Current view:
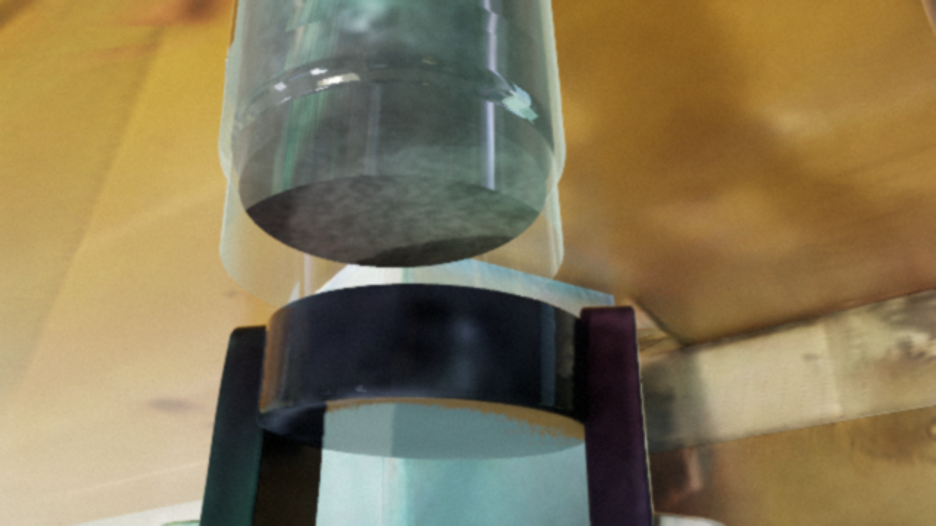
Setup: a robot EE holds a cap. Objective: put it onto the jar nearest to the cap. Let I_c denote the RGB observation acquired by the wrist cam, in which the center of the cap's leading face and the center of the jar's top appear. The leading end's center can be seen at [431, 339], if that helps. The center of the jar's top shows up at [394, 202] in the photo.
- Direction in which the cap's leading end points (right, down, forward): [0.03, -0.92, 0.38]
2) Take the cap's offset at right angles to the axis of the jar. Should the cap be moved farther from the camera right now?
No
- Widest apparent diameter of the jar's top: 308 px
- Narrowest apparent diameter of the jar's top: 156 px
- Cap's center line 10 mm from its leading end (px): [428, 411]
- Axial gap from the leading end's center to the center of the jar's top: 10.1 mm
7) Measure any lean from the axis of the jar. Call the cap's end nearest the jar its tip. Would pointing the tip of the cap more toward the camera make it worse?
Yes
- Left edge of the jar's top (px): [239, 202]
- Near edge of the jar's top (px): [390, 110]
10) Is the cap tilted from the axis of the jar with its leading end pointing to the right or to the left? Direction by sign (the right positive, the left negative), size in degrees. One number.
3
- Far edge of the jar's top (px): [398, 268]
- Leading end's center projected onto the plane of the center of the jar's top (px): [430, 273]
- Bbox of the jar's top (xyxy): [239, 110, 547, 267]
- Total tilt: 5 degrees
